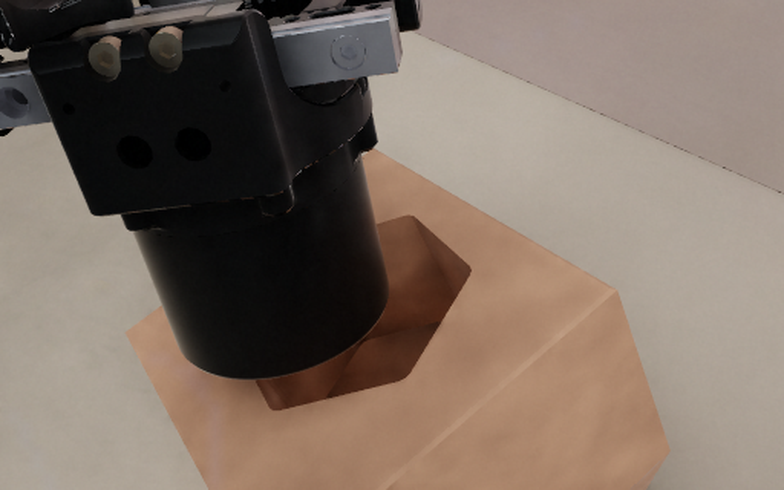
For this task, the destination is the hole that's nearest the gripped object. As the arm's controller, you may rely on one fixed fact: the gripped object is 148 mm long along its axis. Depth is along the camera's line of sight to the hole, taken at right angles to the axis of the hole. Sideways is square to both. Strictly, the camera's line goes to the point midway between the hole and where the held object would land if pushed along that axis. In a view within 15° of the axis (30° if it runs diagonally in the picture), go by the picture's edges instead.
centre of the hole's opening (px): (347, 304)
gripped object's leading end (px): (285, 312)
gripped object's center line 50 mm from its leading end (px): (223, 108)
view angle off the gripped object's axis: 57°
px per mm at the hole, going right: 4.3
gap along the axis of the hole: 6.2 mm
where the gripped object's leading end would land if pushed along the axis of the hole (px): (297, 329)

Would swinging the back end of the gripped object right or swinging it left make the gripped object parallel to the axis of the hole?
left

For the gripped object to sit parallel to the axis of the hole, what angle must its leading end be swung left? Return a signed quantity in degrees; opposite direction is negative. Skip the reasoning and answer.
-15

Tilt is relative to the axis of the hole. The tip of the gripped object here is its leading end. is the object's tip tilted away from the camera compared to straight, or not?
no

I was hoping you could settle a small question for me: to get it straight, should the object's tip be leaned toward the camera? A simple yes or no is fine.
No

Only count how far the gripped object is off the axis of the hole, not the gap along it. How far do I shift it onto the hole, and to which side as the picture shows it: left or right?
12.8 mm to the right
